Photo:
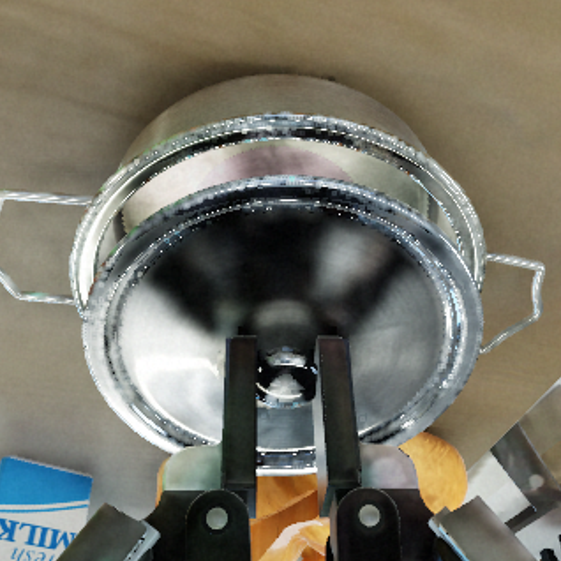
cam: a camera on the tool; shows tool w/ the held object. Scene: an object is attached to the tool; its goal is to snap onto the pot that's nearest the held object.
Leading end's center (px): [284, 349]
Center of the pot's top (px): [280, 302]
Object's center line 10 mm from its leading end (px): [285, 377]
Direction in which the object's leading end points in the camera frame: [-0.04, -0.68, 0.73]
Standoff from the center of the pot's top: 6.7 mm
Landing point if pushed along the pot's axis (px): [283, 329]
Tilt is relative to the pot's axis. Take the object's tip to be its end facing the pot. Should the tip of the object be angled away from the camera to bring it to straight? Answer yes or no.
no
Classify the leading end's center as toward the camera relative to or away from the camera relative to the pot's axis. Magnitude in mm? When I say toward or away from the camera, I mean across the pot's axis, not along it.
Away, 10.3 mm
